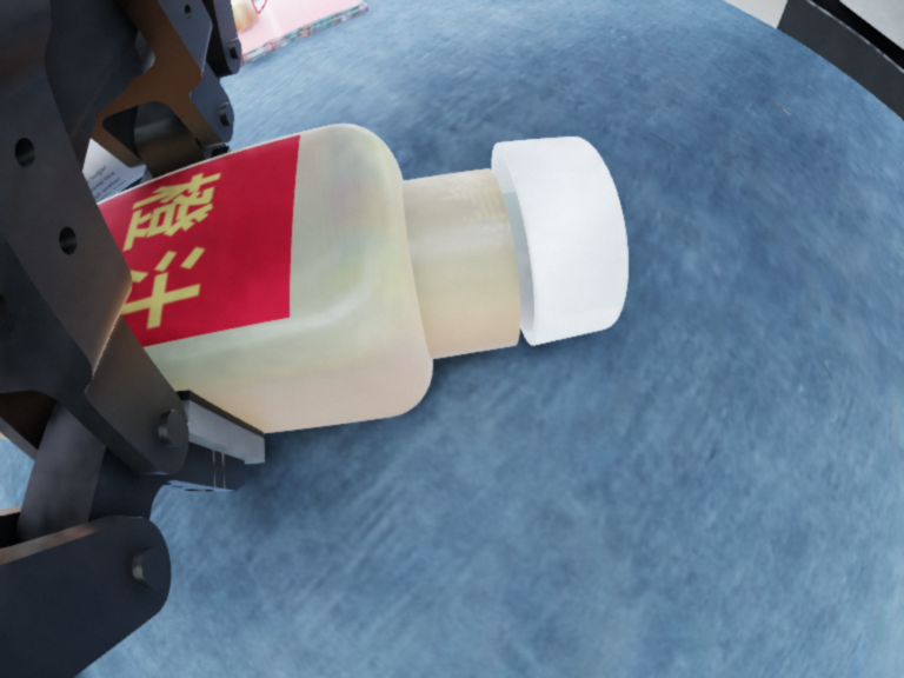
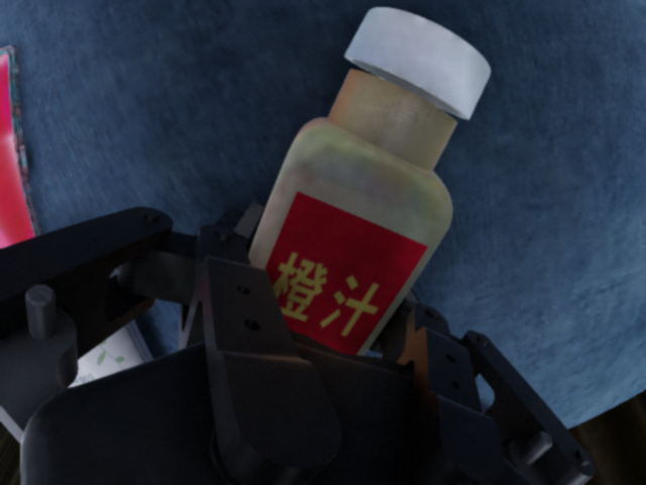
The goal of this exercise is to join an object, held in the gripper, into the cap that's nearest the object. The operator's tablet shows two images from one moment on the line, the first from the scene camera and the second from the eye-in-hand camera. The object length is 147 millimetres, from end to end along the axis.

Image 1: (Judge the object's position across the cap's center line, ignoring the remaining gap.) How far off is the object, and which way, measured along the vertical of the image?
2.1 mm toward the bottom

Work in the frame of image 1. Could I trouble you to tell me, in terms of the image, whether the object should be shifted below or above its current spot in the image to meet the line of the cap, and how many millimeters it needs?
Above, 2.1 mm

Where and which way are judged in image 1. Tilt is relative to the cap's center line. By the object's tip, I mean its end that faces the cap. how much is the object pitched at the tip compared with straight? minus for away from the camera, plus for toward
-2°

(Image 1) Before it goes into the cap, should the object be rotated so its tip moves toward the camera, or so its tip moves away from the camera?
It should be rotated so its tip moves toward the camera.

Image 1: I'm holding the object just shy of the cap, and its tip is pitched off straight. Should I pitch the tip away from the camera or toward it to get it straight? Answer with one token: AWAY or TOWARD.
TOWARD

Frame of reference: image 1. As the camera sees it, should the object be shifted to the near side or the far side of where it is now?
the near side

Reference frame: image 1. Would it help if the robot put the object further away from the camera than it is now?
No

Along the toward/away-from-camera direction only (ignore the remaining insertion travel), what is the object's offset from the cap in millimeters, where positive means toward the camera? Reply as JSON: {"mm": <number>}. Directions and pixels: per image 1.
{"mm": -1.6}
